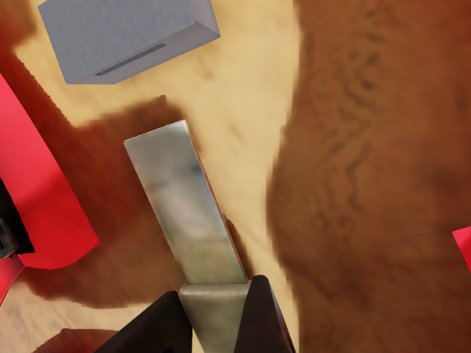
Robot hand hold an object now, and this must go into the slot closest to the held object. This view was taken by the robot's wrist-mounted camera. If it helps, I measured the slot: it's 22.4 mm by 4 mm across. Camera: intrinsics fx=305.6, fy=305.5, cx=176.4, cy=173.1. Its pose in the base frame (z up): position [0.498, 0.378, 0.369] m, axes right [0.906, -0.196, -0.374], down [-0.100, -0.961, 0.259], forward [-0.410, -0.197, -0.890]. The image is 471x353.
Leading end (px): (151, 130)
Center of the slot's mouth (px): (128, 60)
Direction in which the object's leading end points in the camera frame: [-0.37, -0.90, -0.23]
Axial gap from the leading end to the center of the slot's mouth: 20 mm
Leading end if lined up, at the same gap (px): (152, 131)
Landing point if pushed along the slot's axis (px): (126, 53)
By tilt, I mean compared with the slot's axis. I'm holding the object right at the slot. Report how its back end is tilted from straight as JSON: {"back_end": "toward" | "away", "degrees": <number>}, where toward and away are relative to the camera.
{"back_end": "away", "degrees": 5}
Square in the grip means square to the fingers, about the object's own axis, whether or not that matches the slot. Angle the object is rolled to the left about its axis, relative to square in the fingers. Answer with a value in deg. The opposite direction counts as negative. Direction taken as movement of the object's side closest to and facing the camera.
12
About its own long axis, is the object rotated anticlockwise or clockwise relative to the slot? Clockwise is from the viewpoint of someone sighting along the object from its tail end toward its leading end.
Anticlockwise
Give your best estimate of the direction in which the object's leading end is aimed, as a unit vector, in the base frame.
[-0.16, 0.98, 0.11]
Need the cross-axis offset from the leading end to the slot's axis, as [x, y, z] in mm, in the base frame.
[-3.2, -0.4, -6.5]
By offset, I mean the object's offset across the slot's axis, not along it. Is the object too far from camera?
No
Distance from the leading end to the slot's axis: 7 mm
